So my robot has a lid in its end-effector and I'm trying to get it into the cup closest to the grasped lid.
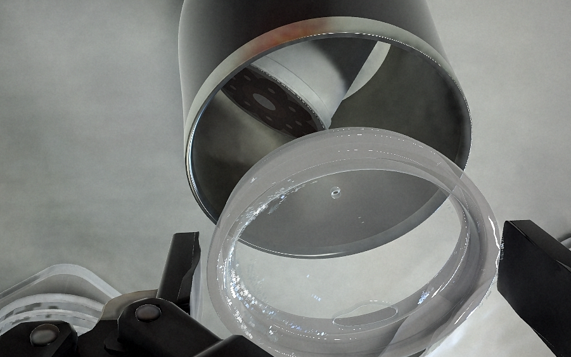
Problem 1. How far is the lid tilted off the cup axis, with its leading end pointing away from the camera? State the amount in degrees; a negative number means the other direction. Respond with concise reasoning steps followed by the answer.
Leading end at (343, 234)
20 mm back along its center line: (356, 283)
If it were straight, that would be at (355, 289)
The difference has a component of 5.4 px closer to the camera
At about 2.4 px/mm, that's 5.4 / 2.4 = 2.3 mm
Its tail end leans asin(2.3 / 20) = 7° that way, so its leading end points farther from the camera
=> 7
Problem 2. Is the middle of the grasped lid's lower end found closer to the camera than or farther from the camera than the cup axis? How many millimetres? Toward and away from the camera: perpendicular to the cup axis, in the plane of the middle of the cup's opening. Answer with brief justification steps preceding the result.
Leading end at (343, 234), cup at (327, 162)
Gap along the axis ≈ 5.8 mm
Pushed straight in, it lands at (340, 220)
Its miss has a component of 58.8 px farther from the camera
Scale that way ≈ 2.56 px/mm
Offset = 58.8 / 2.56 = 23.0 mm
=> Farther, 23.0 mm
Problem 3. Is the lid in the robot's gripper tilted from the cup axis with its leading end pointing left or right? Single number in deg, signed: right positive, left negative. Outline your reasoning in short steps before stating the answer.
Leading end at (343, 234)
20 mm back along its center line: (356, 283)
If it were straight, that would be at (355, 289)
The difference has a component of 2.2 px right
At about 3.83 px/mm, that's 2.2 / 3.83 = 0.6 mm
Its tail end leans asin(0.6 / 20) = 2° that way, so its leading end points left
=> -2
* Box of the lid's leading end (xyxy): [219, 126, 465, 319]
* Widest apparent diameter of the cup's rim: 276 px
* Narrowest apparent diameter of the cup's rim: 212 px
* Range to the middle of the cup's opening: 16.3 cm
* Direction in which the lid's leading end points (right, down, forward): [-0.04, -0.55, 0.84]
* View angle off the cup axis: 40 deg
